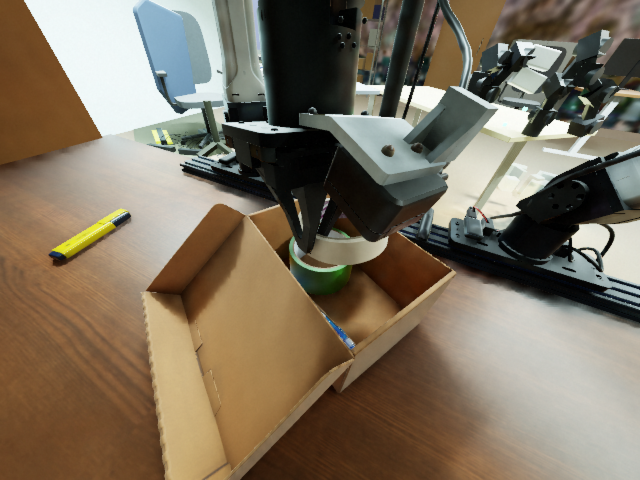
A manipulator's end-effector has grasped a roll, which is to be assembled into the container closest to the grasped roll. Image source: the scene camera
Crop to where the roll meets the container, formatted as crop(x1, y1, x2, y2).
crop(180, 90, 500, 410)
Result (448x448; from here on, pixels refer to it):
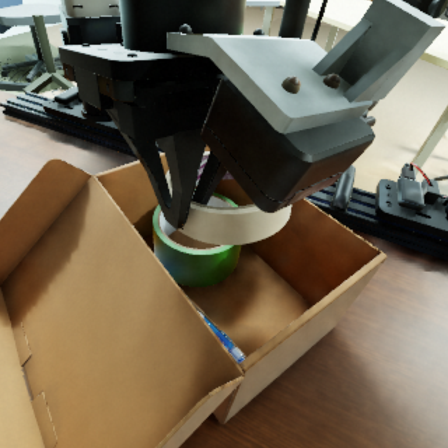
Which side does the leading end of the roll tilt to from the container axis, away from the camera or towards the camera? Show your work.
If it were straight, the roll would be seen about 49° from end-on
It's seen about 56° from end-on
Its back end leans 56 - 49 = 7° away from the camera, so its leading end points towards the camera
Final answer: towards
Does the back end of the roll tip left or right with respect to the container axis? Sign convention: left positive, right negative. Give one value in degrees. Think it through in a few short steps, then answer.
Leading end at (227, 205)
20 mm back along its center line: (227, 181)
If it were straight, that would be at (231, 183)
The difference has a component of 4.0 px left
At about 1.43 px/mm, that's 4.0 / 1.43 = 2.8 mm
Its back end leans asin(2.8 / 20) = 8° that way, so its leading end points right
Final answer: 8
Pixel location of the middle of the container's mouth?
(224, 212)
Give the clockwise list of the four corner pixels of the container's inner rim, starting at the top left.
(96, 177), (217, 138), (379, 254), (238, 366)
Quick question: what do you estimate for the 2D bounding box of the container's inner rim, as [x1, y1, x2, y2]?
[96, 138, 379, 366]
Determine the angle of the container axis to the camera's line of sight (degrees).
48
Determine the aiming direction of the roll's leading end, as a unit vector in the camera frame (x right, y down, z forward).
[0.06, 0.82, 0.58]
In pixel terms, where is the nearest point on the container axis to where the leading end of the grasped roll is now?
(225, 203)
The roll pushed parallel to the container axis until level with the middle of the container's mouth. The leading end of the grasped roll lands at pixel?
(226, 213)
